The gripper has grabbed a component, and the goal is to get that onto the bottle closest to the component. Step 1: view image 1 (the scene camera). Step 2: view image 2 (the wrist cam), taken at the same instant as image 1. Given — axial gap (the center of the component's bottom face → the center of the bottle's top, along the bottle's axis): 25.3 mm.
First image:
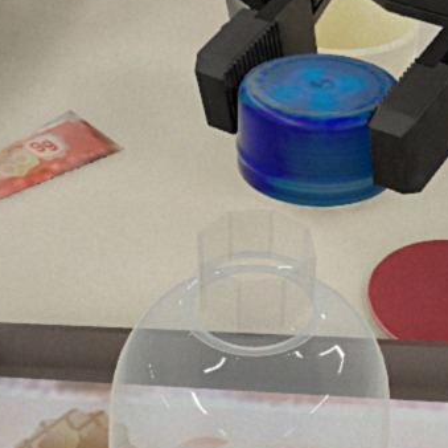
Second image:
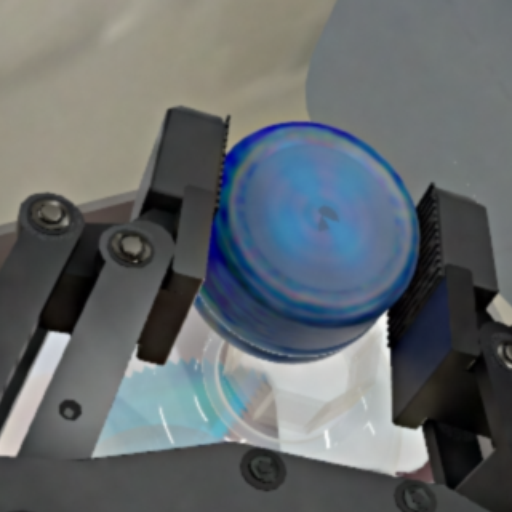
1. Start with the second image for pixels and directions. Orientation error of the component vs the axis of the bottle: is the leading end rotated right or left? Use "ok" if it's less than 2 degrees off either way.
left

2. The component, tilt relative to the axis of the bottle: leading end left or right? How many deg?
left, 3.3 degrees

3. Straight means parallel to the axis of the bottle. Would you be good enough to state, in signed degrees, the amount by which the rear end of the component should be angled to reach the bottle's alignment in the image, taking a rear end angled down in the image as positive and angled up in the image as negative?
-3.5°

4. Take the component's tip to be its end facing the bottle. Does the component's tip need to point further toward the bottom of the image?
Yes
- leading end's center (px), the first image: (318, 164)
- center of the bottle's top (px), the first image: (255, 245)
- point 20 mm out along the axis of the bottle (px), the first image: (258, 167)
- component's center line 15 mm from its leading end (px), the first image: (320, 94)
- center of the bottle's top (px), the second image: (313, 338)
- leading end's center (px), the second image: (280, 264)
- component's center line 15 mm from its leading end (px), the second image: (316, 221)
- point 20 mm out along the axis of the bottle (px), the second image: (351, 288)
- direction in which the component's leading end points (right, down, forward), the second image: [-0.36, 0.42, 0.84]
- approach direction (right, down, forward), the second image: [-0.30, 0.48, 0.82]
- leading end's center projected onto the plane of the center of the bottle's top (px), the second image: (240, 331)
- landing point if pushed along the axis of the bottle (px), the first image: (311, 264)

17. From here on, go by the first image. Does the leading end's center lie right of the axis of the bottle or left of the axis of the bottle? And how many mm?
right, 11.8 mm
